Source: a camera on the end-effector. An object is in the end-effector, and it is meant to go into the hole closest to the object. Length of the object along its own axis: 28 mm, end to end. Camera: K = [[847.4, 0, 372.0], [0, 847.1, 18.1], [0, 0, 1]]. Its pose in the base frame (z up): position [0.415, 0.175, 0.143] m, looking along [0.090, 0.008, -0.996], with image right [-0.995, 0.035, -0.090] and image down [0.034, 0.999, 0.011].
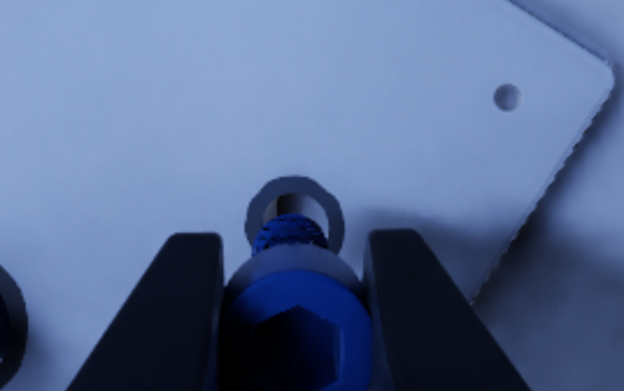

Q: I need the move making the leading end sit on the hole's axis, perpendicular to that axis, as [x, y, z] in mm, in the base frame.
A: [2.9, 2.1, 0.0]
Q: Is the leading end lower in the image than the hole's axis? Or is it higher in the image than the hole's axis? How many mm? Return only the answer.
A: 2 mm higher
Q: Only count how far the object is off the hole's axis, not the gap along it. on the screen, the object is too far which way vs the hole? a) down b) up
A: b
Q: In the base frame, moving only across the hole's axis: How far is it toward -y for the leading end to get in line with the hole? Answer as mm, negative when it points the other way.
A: -2
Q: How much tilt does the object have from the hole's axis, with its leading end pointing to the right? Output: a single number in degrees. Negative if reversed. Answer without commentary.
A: -11
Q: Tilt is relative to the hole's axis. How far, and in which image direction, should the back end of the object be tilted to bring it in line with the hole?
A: 11° to the left
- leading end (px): (290, 249)
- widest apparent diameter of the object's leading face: 77 px
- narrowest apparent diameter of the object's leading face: 73 px
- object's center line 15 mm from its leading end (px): (292, 295)
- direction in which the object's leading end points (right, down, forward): [-0.11, -0.01, 0.99]
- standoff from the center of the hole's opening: 18 mm
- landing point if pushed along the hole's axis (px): (316, 210)
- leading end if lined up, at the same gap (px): (264, 269)
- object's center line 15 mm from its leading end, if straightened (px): (259, 296)
